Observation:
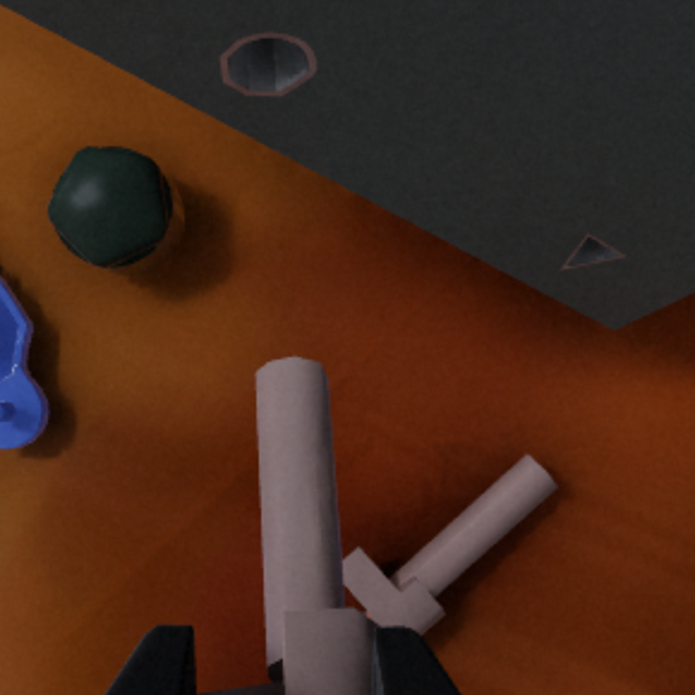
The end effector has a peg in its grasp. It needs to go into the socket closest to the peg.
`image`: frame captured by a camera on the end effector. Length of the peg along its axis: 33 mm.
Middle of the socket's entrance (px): (267, 65)
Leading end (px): (291, 377)
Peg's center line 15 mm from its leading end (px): (299, 534)
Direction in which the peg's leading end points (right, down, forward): [-0.05, -0.79, 0.61]
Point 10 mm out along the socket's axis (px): (273, 149)
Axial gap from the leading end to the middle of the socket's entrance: 32 mm
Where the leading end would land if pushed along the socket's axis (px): (269, 83)
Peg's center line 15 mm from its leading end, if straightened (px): (303, 542)

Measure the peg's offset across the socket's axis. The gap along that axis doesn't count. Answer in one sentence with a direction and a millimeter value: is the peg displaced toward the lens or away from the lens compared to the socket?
It is displaced 3 mm away from the lens.

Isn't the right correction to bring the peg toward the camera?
Yes

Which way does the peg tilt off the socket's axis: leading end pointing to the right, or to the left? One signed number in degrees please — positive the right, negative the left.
1

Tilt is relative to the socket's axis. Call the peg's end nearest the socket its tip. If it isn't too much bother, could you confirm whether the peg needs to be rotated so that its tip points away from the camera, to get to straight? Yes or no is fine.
No

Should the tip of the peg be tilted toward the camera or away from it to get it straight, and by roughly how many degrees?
Toward the camera, 6°
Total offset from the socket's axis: 3 mm
